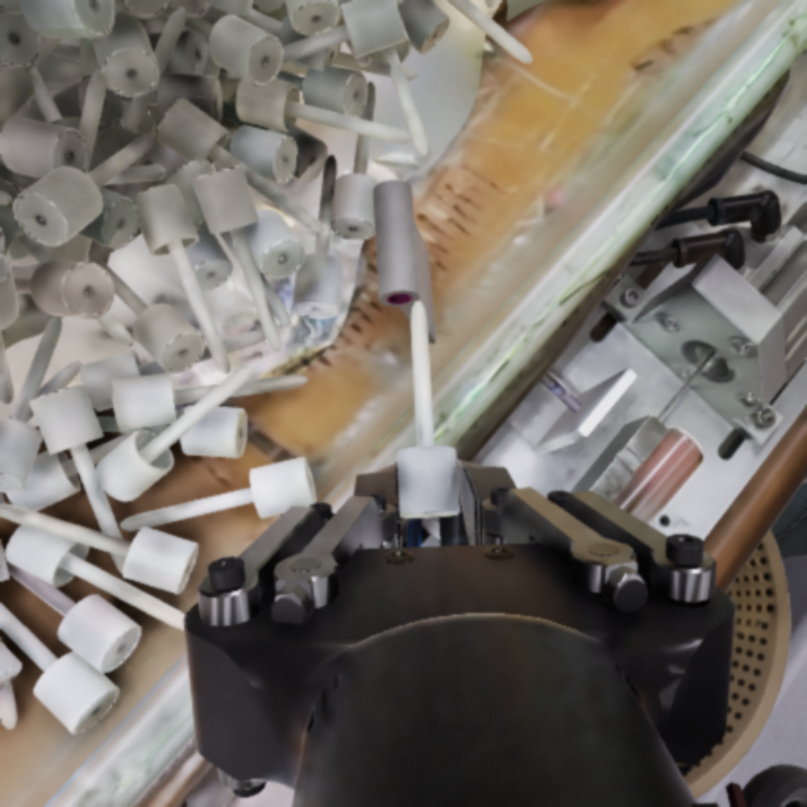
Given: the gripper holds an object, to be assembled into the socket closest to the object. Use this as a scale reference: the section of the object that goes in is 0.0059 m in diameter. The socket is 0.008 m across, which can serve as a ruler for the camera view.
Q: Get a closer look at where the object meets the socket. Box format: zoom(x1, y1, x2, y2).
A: zoom(330, 240, 490, 400)
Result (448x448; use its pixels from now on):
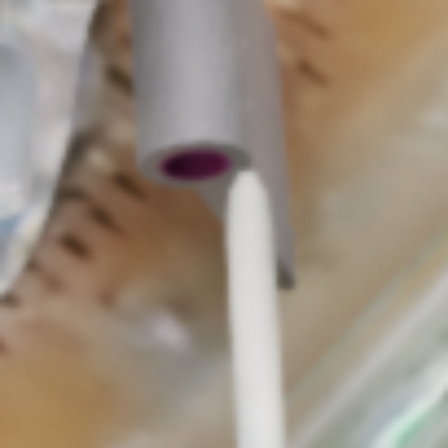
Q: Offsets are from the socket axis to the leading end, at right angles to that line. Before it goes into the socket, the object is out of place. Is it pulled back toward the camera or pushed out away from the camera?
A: Pulled back
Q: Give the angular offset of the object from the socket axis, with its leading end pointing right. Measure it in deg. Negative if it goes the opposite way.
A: 1
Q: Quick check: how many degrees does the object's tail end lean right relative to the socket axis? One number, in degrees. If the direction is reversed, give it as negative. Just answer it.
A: -1
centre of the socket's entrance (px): [195, 165]
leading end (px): [246, 171]
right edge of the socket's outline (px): [227, 163]
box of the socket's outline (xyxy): [164, 152, 226, 178]
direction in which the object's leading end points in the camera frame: [-0.05, -0.97, 0.24]
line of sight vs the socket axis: 66°
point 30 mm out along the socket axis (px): [210, 391]
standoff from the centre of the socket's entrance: 2.7 mm
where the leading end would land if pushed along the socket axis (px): [245, 152]
